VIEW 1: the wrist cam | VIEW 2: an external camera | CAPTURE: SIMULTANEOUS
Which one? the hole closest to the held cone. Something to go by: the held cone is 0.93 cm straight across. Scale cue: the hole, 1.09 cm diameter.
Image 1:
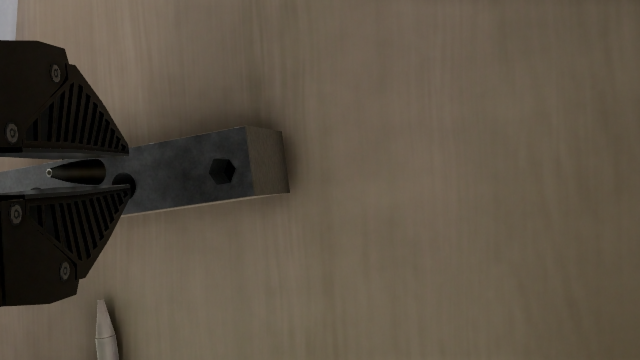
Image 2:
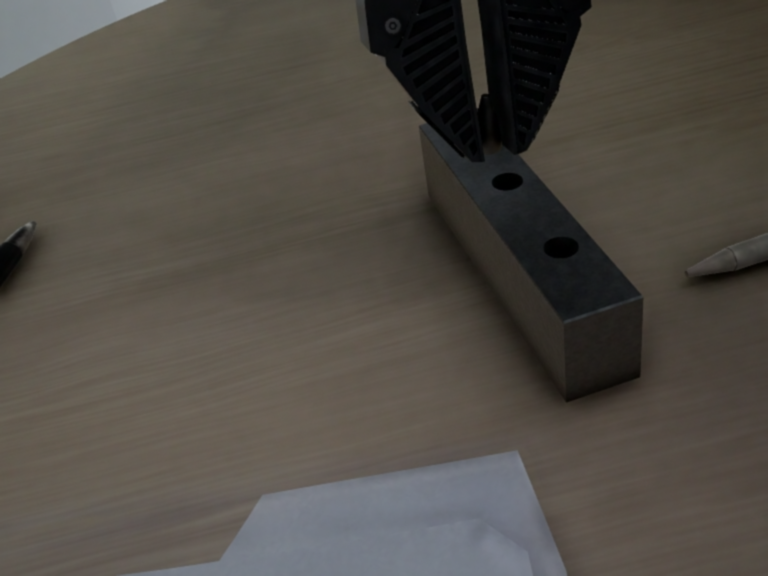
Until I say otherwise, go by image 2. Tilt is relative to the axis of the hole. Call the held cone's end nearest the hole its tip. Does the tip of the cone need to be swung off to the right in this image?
Yes.

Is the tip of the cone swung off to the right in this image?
No.

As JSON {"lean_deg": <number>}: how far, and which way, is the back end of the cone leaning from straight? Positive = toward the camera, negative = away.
{"lean_deg": 5}

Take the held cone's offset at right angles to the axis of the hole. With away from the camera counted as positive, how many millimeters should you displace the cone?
0.9 mm

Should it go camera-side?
No.

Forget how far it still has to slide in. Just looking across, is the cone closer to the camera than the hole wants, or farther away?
closer

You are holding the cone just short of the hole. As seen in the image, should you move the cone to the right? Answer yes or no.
Yes

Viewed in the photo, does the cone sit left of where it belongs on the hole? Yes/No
Yes

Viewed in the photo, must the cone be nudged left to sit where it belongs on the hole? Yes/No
No
